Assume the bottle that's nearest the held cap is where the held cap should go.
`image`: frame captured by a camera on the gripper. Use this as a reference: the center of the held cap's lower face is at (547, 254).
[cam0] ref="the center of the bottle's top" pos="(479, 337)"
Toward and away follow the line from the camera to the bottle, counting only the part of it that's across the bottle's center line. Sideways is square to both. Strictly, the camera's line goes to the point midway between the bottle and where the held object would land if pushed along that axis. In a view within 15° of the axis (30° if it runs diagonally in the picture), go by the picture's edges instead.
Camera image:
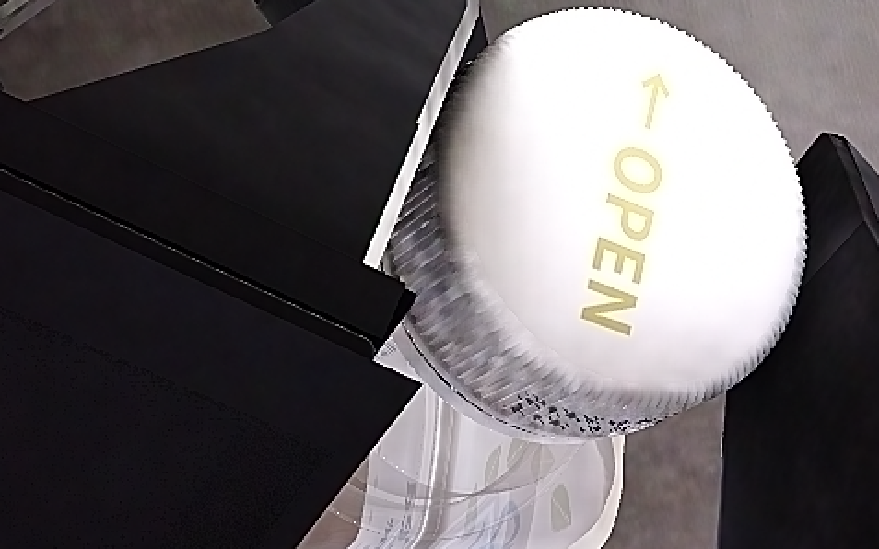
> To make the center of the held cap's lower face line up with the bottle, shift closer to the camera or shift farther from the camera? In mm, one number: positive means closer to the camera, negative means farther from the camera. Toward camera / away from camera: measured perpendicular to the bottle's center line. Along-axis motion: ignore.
6
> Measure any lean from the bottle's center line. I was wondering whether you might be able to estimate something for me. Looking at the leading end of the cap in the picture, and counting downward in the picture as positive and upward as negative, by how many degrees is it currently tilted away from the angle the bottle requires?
+3°
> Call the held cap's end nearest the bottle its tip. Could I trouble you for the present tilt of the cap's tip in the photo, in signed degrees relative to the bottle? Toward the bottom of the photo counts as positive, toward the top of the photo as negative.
+3°
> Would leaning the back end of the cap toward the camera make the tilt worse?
No
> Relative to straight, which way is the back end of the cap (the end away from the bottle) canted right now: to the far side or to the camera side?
Far side
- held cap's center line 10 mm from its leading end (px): (604, 218)
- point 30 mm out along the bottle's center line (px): (625, 279)
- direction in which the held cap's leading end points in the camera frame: [-0.46, 0.30, 0.84]
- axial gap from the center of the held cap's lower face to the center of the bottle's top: 5 mm
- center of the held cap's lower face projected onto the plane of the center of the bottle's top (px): (523, 265)
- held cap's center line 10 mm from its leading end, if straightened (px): (594, 231)
